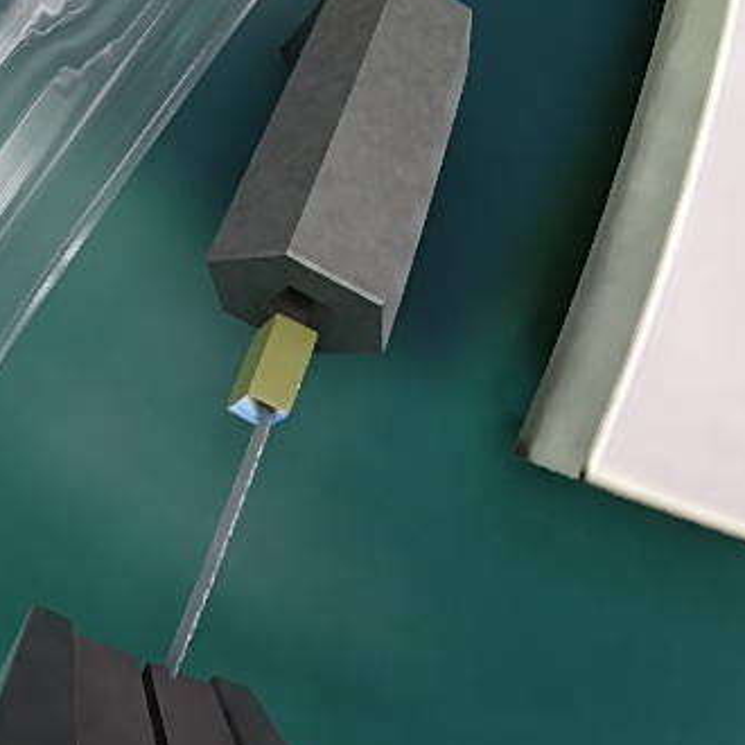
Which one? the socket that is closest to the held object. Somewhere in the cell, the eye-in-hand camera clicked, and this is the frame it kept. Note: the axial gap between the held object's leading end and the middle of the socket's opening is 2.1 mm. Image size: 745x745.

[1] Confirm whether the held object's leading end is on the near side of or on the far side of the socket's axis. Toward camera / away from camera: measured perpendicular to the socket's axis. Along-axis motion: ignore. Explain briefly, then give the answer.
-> Leading end at [286, 331], socket at [296, 309]
Gap along the axis ≈ 2.1 mm
Pushed straight in, it lands at [292, 317]
Its miss has a component of 8.9 px to the far side
Scale that way ≈ 3.43 px/mm
Offset = 8.9 / 3.43 = 2.6 mm
So: far side

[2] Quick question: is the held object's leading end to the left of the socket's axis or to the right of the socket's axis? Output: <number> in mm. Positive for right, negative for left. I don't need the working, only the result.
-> 0.0

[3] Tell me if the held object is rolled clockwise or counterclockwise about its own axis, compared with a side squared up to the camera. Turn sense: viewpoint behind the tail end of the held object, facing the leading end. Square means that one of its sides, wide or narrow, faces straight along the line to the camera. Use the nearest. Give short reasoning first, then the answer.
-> Across its leading end, its midline runs from [267, 321] to [306, 341]
Square to the camera, that would run from [265, 323] to [307, 339]
So it's rolled about 14° clockwise
So: clockwise

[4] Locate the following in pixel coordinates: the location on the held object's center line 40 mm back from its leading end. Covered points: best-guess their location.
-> [164, 640]
